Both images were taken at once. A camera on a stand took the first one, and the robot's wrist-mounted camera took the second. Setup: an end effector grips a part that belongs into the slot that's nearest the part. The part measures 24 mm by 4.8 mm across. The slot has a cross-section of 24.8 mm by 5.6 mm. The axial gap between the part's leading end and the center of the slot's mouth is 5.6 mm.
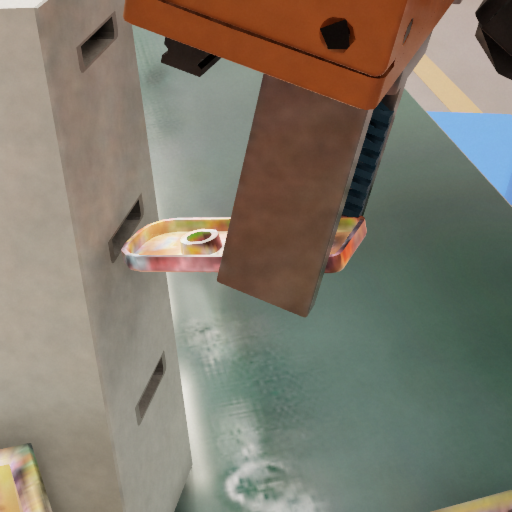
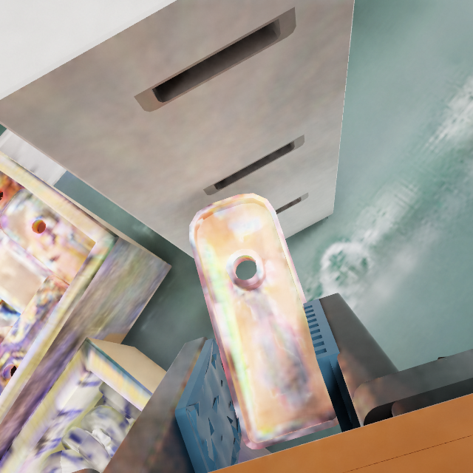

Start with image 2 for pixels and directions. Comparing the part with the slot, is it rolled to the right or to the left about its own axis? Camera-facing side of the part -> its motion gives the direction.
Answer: Right
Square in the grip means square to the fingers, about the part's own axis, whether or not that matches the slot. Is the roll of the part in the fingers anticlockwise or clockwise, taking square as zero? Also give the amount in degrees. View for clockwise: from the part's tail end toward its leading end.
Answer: Clockwise, 3 degrees
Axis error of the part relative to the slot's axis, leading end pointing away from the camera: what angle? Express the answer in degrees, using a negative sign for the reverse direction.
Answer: 6
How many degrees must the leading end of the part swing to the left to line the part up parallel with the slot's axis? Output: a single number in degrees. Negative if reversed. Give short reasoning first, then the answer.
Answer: Leading end at (225, 202)
50 mm back along its center line: (281, 385)
If it were straight, that would be at (315, 371)
The difference has a component of 34.1 px to the left
At about 4.1 px/mm, that's 34.1 / 4.1 = 8.3 mm
Its tail end leans asin(8.3 / 50) = 10° that way, so its leading end points to the right
Answer: 10
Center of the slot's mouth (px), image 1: (127, 228)
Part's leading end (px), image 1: (133, 245)
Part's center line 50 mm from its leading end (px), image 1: (309, 244)
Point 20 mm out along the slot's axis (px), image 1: (197, 229)
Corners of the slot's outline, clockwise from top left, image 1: (138, 199), (141, 217), (114, 258), (111, 239)
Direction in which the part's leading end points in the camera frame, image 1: [-0.91, 0.00, 0.41]
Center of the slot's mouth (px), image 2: (254, 166)
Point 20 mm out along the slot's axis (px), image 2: (289, 227)
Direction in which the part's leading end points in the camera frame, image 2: [-0.27, -0.89, 0.35]
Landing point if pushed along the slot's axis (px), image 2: (216, 185)
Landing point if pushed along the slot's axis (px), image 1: (113, 244)
